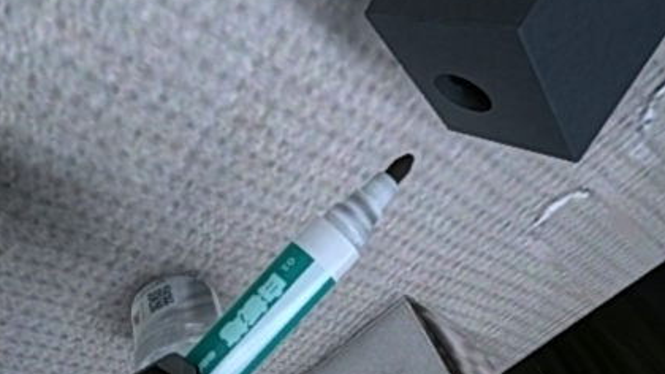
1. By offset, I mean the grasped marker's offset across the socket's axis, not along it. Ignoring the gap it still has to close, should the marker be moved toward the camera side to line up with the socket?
No
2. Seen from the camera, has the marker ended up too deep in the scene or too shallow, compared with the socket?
Too shallow
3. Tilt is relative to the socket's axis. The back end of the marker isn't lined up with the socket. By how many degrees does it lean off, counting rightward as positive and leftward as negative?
-12°
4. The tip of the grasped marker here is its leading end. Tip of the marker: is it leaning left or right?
Right.
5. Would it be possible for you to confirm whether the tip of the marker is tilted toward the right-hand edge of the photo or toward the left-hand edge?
It is tilted toward the right-hand edge.
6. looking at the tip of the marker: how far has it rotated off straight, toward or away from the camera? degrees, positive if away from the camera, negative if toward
+6°
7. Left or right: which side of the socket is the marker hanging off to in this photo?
left
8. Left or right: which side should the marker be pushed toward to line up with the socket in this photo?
right
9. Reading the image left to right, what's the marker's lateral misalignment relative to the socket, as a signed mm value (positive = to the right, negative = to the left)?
-2.6 mm
